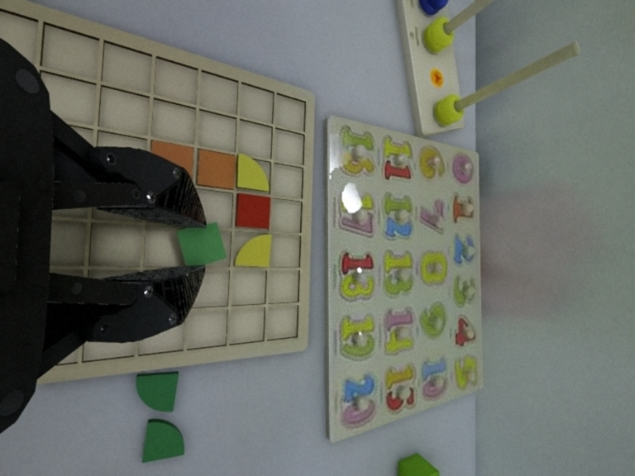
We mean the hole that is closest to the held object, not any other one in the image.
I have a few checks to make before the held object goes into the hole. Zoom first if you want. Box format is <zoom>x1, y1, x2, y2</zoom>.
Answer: <zoom>140, 170, 260, 290</zoom>
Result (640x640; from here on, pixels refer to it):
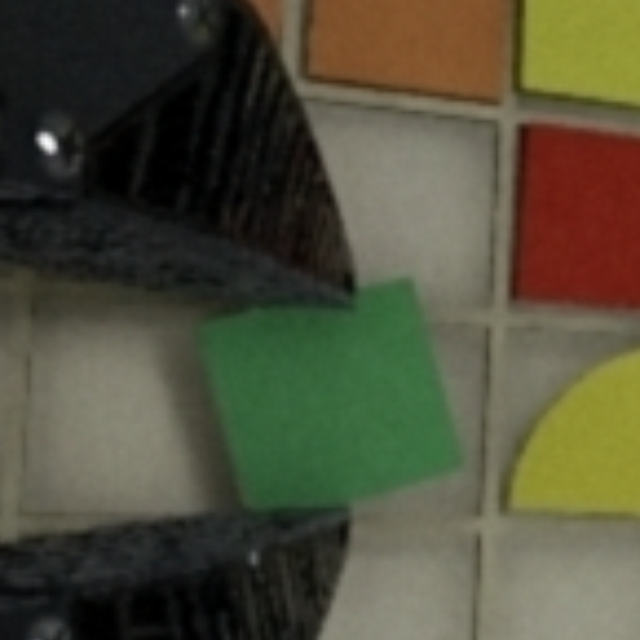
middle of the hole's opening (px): (386, 417)
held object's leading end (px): (328, 400)
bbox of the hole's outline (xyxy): [272, 311, 492, 518]
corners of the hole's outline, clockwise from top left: (283, 311), (492, 324), (482, 518), (272, 517)
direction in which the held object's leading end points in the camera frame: [-0.55, 0.04, 0.83]
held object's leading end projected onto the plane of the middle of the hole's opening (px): (319, 400)
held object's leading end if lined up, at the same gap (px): (400, 418)

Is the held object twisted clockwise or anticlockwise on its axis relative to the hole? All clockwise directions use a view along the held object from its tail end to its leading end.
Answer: anticlockwise

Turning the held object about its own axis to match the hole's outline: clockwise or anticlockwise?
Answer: clockwise

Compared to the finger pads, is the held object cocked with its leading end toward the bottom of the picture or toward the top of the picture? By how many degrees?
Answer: Can't tell exactly from this view: somewhere between 16 deg up and 12 deg down. A closer look or another angle would help.

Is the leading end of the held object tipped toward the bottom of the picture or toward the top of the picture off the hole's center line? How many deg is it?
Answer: Unclear from this view: probably between 15 deg up and 16 deg down. I'd look again from closer, or from another side.

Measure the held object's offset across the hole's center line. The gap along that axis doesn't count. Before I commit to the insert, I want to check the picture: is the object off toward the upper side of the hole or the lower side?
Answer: It's off toward the upper side in the picture.

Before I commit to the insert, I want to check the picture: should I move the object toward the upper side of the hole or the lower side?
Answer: Move it toward the lower side in the picture.

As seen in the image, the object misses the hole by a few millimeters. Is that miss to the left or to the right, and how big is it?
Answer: To the left, 9 mm

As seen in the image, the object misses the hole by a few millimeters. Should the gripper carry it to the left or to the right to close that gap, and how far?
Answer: To the right, 9 mm

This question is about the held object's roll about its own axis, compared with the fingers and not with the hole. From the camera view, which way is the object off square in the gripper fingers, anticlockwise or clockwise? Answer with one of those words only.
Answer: anticlockwise
